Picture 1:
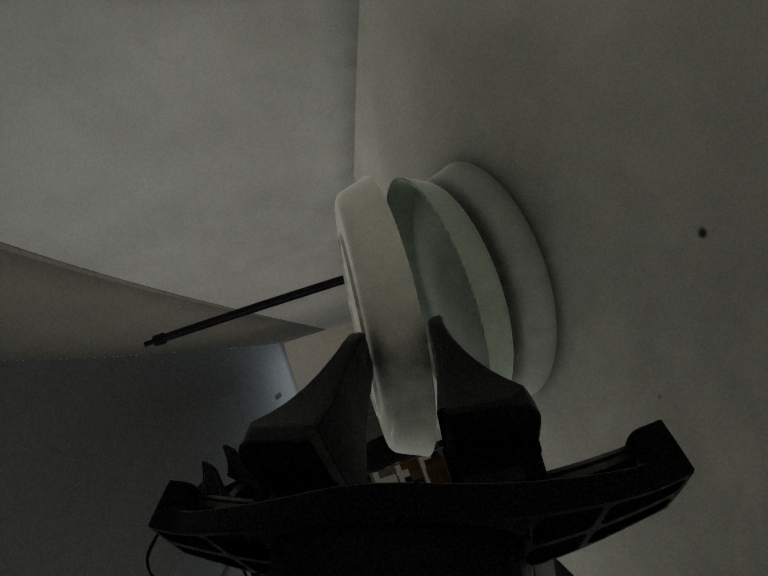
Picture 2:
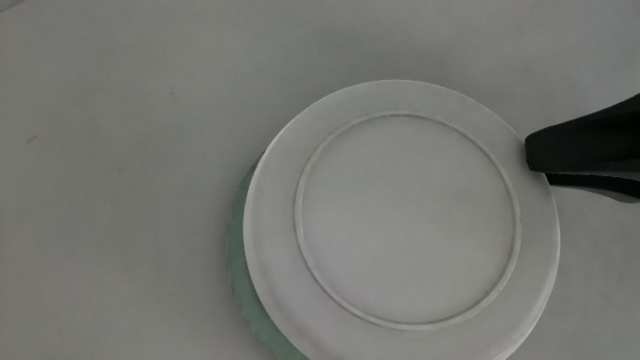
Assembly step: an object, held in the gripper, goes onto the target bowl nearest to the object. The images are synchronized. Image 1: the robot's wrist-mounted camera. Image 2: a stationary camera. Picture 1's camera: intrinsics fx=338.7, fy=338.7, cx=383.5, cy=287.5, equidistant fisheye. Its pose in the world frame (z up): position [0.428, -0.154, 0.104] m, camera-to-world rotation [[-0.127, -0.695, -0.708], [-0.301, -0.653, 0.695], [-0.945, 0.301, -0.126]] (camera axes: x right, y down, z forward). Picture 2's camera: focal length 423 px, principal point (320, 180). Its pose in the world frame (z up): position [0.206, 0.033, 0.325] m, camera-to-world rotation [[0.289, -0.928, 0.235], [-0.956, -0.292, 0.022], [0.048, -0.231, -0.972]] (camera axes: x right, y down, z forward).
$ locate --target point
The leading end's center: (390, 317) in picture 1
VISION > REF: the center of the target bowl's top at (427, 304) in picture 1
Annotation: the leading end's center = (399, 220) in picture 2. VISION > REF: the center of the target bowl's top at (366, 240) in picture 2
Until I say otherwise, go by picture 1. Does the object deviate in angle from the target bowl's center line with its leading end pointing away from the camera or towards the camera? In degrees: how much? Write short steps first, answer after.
If it were straight, the object would be seen about 83° from end-on
It's seen about 82° from end-on
Its back end leans 83 - 82 = 1° towards the camera, so its leading end points away from the camera
Final answer: 1° away
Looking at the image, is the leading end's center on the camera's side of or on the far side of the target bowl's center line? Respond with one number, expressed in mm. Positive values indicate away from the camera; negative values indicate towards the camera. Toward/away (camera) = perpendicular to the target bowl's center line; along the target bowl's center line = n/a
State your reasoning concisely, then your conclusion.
Leading end at (390, 317), target bowl at (427, 304)
Gap along the axis ≈ 31.4 mm
Pushed straight on, it lands at (433, 303)
Its miss has a component of 5.9 px towards the camera
Scale that way ≈ 0.34 px/mm
Offset = 5.9 / 0.34 = 17.4 mm
Final answer: -17.4
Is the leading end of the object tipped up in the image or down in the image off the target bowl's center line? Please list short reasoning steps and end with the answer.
Leading end at (390, 317)
20 mm back along its center line: (360, 324)
If it were straight, that would be at (361, 327)
The difference has a component of 3.1 px up in the image
At about 1.53 px/mm, that's 3.1 / 1.53 = 2.0 mm
Its back end leans asin(2.0 / 20) = 6° that way, so its leading end points down in the image
Final answer: Down
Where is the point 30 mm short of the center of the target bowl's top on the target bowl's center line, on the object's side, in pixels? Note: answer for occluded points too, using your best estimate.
(388, 317)
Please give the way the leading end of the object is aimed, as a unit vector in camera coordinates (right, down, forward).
[0.97, -0.20, 0.14]
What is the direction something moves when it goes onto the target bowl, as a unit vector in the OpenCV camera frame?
[0.95, -0.30, 0.13]
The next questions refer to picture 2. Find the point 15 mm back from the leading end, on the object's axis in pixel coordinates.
(404, 214)
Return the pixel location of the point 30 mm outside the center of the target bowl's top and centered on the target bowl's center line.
(374, 235)
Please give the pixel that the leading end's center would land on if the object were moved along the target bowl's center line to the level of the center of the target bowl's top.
(388, 227)
